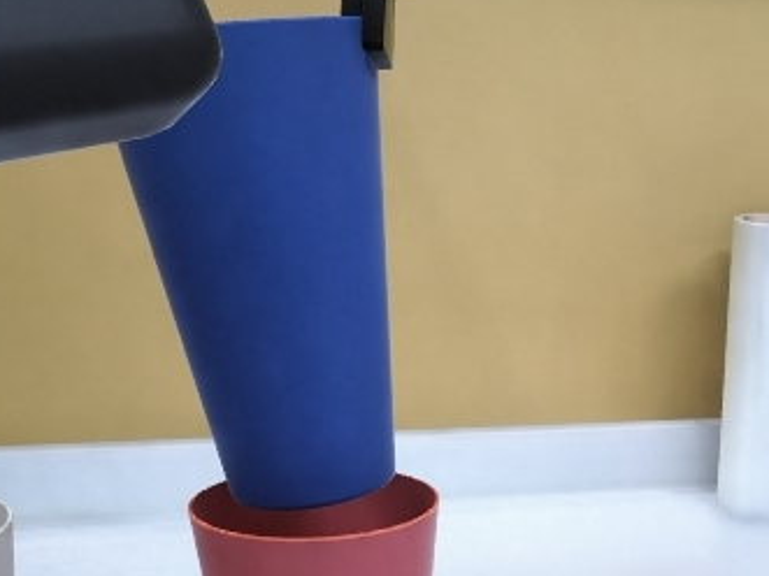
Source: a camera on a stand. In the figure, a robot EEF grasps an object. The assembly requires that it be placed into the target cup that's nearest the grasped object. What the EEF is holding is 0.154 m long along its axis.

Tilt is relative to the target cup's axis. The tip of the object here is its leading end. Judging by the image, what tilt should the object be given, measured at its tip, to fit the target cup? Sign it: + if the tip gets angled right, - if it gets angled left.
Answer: -6.3°
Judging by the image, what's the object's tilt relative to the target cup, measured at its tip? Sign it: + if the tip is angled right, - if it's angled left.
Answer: 6.3°
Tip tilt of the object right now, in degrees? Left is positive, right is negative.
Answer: -6.3°
